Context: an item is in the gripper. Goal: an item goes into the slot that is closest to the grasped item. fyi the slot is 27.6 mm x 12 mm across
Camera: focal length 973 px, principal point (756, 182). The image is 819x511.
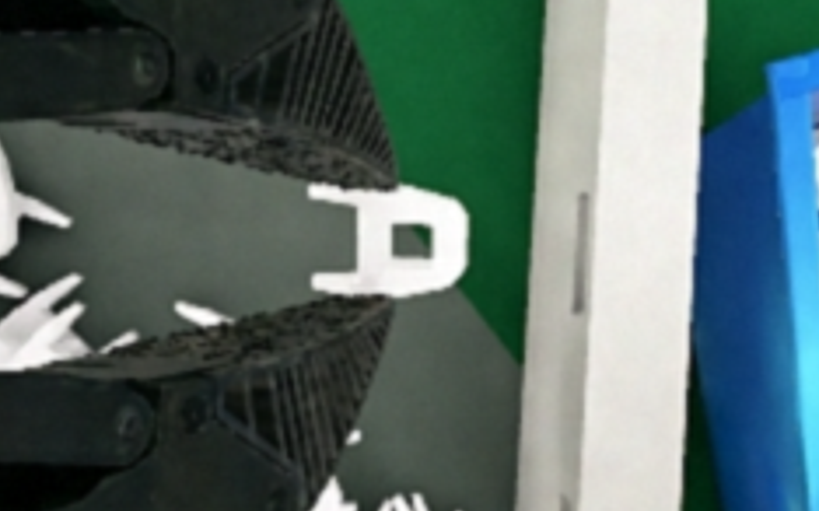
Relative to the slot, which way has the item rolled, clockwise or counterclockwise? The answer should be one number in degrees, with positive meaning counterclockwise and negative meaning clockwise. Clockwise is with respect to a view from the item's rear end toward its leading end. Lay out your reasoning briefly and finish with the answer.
Across its leading end, its midline runs from (464, 277) to (465, 209)
Matched to the slot, that would run from (463, 278) to (466, 207)
So it's rolled about 16° clockwise
So: -16

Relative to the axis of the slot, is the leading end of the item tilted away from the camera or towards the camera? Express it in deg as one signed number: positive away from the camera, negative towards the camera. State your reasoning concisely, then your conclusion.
If it were straight, the item would be seen about 85° from end-on
It's seen about 98° from end-on
Its rear end leans 98 - 85 = 13° away from the camera, so its leading end points towards the camera
So: -13

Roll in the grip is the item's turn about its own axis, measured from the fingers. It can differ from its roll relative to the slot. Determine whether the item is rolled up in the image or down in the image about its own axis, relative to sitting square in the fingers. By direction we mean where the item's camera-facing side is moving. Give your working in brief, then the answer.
Across its leading end, its midline runs from (464, 277) to (465, 209)
Square in the fingers, that would run from (462, 278) to (466, 207)
So it's rolled about 17° down in the image
So: down

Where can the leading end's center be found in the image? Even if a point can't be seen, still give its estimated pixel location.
(464, 243)

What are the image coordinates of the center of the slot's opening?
(580, 255)

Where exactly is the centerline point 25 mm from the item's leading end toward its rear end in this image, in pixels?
(336, 238)

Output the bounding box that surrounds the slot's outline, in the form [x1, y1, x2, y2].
[571, 193, 589, 319]

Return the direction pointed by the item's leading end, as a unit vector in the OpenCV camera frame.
[0.99, 0.05, 0.15]

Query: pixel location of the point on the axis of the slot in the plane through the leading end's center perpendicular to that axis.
(459, 250)

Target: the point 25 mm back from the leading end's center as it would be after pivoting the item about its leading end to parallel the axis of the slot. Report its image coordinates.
(332, 238)
